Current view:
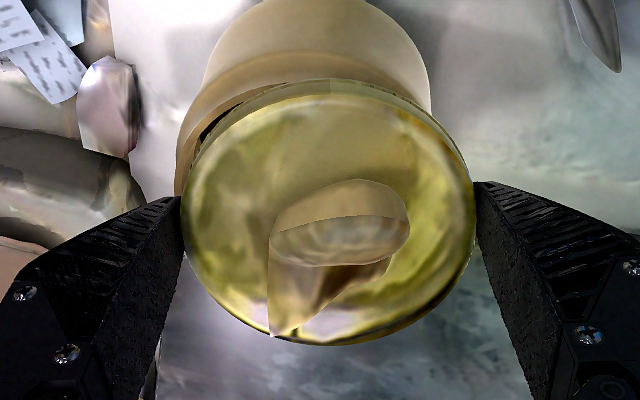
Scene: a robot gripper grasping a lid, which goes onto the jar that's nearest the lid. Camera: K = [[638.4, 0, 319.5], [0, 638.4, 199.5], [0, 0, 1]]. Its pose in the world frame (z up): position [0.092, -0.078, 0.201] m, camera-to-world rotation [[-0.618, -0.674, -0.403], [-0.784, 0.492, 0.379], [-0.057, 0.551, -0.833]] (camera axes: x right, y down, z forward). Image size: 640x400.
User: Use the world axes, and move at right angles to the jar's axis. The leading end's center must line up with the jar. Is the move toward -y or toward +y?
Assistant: +y

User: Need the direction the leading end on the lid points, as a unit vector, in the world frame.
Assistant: [-0.03, 0.08, -1.00]

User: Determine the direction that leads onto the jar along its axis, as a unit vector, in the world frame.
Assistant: [0.00, 0.00, -1.00]

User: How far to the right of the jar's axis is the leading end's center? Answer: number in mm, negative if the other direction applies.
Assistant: 7

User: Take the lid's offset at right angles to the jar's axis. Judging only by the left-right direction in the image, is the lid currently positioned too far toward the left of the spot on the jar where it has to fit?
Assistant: No

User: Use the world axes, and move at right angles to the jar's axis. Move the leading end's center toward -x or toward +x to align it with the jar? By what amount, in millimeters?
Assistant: 5 mm +x

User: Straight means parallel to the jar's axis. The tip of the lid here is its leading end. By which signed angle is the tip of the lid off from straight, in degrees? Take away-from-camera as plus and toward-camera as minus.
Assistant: +5°

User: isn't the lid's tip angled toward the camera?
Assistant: no

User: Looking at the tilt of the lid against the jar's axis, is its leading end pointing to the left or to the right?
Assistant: left
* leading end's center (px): [328, 216]
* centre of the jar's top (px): [304, 205]
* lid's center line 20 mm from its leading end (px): [328, 254]
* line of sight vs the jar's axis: 34°
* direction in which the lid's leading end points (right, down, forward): [0.01, -0.49, 0.87]
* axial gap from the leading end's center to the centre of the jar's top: 4 mm
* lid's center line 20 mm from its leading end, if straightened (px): [324, 258]
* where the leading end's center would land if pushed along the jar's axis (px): [328, 207]
